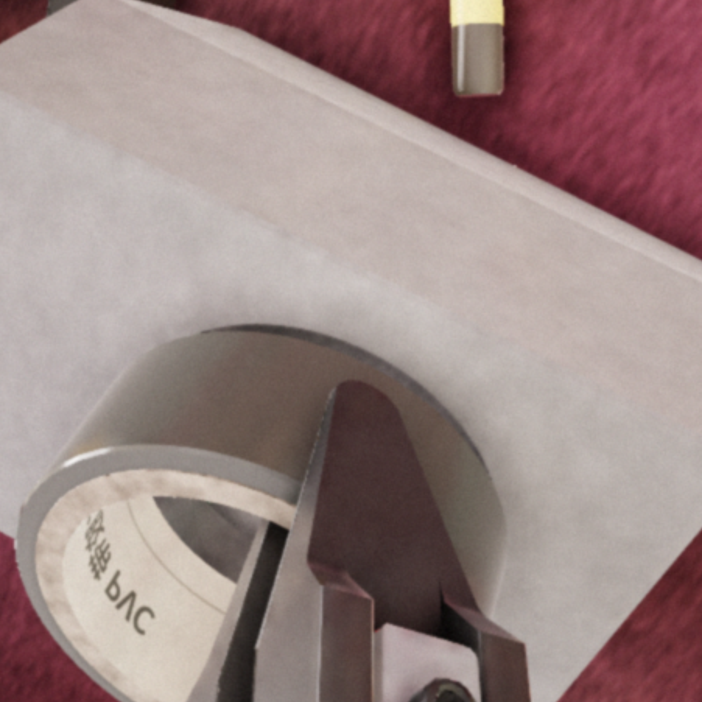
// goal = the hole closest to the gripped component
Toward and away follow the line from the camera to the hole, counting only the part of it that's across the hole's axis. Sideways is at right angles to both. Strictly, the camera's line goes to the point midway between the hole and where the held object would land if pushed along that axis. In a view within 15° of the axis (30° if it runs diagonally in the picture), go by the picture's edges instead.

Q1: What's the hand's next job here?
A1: Swing the gripped component's tail end 4 degrees toward the camera, pivoting on its leading end. Move the gripped component 0.0085 m away from the camera. Then slide it straight in.
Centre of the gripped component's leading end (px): (294, 504)
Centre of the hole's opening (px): (301, 495)
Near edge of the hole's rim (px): (376, 355)
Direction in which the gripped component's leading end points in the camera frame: [0.29, -0.59, 0.75]
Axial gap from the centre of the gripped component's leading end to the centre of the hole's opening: 0.0102 m
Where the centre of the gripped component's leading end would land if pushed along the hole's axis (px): (320, 457)
